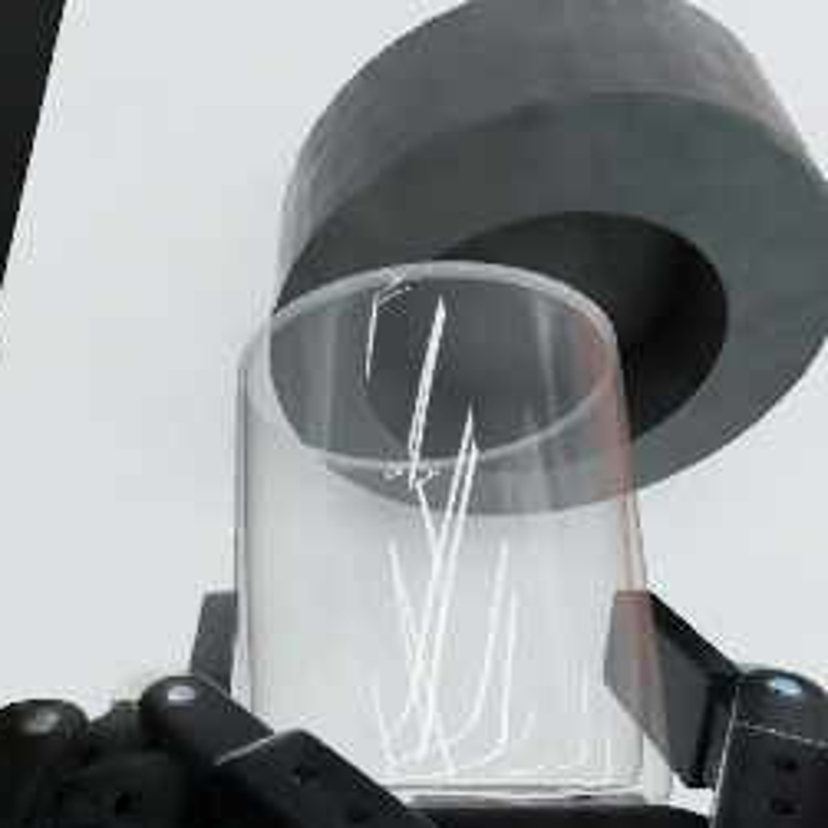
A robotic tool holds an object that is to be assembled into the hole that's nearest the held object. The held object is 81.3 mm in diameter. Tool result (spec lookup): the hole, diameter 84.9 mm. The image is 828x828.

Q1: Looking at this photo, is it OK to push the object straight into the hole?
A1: Not yet. Swing the object's back end 2° to the right and 13° nearer to the camera, pivoting on its leading end. Move the object 26.4 mm to the right and 19.2 mm further from the camera. Then guide it straight in.

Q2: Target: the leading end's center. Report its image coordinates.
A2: (420, 383)

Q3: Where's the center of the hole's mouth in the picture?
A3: (536, 366)

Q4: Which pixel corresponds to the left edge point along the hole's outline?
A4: (366, 395)

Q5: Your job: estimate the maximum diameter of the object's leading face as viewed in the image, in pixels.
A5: 381

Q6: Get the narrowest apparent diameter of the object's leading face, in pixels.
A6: 199

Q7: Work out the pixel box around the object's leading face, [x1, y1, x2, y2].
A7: [237, 259, 615, 462]

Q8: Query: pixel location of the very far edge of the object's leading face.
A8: (443, 459)

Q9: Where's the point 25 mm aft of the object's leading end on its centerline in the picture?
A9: (426, 486)

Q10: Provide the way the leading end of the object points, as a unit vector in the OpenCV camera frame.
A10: [0.01, -0.94, 0.35]

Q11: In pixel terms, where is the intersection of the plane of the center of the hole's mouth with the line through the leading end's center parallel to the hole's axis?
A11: (417, 328)

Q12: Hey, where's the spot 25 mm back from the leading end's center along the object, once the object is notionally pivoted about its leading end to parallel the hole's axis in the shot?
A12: (427, 472)
